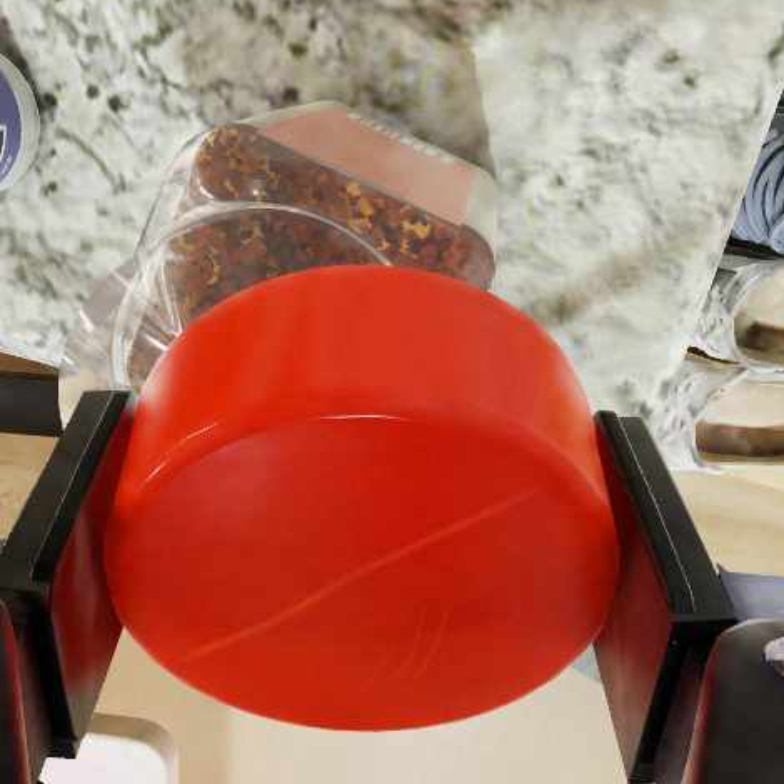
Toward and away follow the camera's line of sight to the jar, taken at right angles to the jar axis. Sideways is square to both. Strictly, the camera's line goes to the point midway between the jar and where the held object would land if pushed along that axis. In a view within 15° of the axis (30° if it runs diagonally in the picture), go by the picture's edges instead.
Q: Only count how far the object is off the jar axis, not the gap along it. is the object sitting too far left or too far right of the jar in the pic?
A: too far right
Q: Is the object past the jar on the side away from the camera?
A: No
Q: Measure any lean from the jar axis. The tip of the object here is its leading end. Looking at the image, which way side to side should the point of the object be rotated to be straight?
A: Right
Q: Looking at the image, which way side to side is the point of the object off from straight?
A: Left
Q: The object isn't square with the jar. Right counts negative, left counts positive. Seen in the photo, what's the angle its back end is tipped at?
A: -15°
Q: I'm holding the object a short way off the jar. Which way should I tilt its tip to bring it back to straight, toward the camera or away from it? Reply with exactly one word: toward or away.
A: away
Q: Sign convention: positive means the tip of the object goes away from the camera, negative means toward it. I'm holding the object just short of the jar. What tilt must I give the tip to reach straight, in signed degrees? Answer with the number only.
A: 16
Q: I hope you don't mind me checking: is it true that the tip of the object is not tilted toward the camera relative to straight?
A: No
